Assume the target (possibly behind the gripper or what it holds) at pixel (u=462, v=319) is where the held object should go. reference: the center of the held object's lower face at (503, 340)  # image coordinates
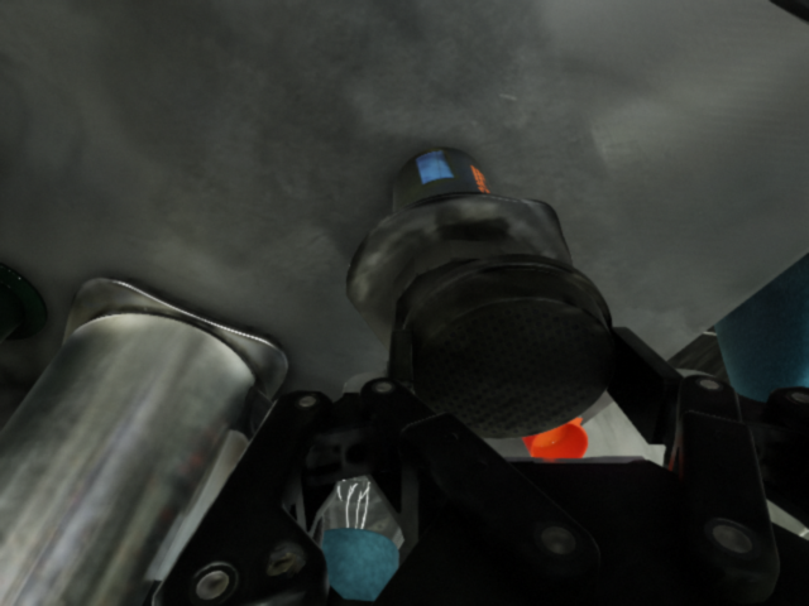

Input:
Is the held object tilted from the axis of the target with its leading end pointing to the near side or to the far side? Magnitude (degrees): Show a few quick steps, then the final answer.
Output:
If it were straight, the held object would be seen about 43° from end-on
It's seen about 44° from end-on
Its back end leans 44 - 43 = 1° to the far side, so its leading end points to the near side
So: near side, 1°

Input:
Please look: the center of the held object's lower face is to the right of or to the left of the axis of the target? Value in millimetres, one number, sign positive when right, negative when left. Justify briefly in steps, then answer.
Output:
Leading end at (503, 340), target at (462, 319)
Gap along the axis ≈ 30.6 mm
Pushed straight on, it lands at (490, 291)
Its miss has a component of 32.5 px right
Scale that way ≈ 2.38 px/mm
Offset = 32.5 / 2.38 = 13.7 mm
So: 13.7

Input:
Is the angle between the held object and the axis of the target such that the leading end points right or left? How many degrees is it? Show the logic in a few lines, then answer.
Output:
Leading end at (503, 340)
10 mm back along its center line: (508, 360)
If it were straight, that would be at (508, 359)
The difference has a component of 0.4 px left
At about 2.94 px/mm, that's 0.4 / 2.94 = 0.1 mm
Its back end leans asin(0.1 / 10) = 1° that way, so its leading end points right
So: right, 1°

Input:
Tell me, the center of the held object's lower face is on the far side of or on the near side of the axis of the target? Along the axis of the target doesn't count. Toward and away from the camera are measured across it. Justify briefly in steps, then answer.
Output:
Leading end at (503, 340), target at (462, 319)
Gap along the axis ≈ 30.6 mm
Pushed straight on, it lands at (490, 291)
Its miss has a component of 20.9 px to the near side
Scale that way ≈ 1.85 px/mm
Offset = 20.9 / 1.85 = 11.3 mm
So: near side
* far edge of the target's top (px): (475, 369)
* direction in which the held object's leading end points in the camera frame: [0.00, -0.62, 0.79]
